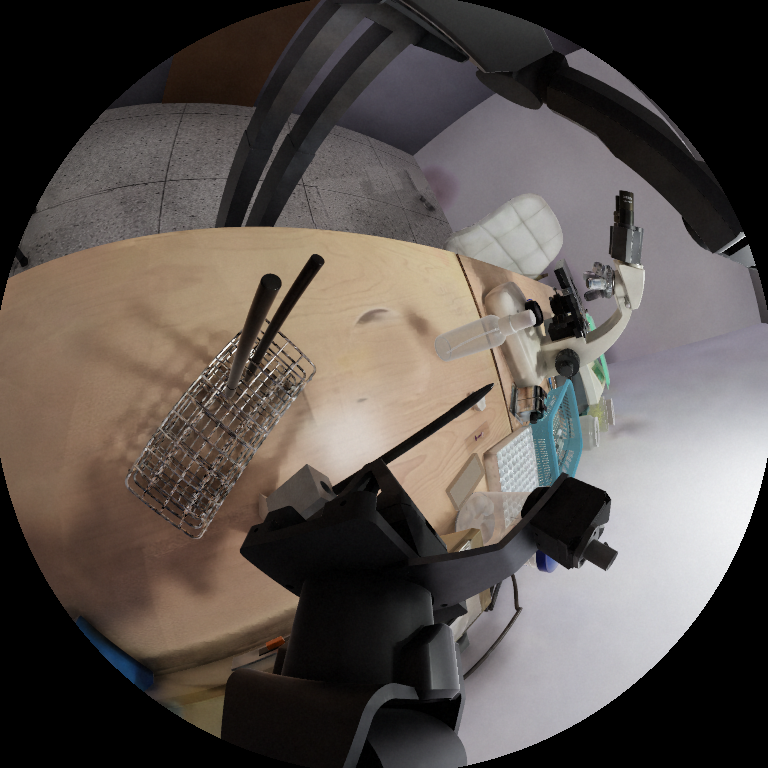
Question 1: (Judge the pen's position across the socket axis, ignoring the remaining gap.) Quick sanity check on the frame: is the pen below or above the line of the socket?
Below

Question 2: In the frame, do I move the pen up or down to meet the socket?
up

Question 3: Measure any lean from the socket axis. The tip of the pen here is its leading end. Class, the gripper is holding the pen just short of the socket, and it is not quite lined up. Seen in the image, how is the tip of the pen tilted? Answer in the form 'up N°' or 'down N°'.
up 8°

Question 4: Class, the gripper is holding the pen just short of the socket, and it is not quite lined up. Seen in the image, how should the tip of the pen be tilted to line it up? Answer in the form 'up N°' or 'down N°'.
down 8°

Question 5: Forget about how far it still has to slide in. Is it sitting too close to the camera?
No
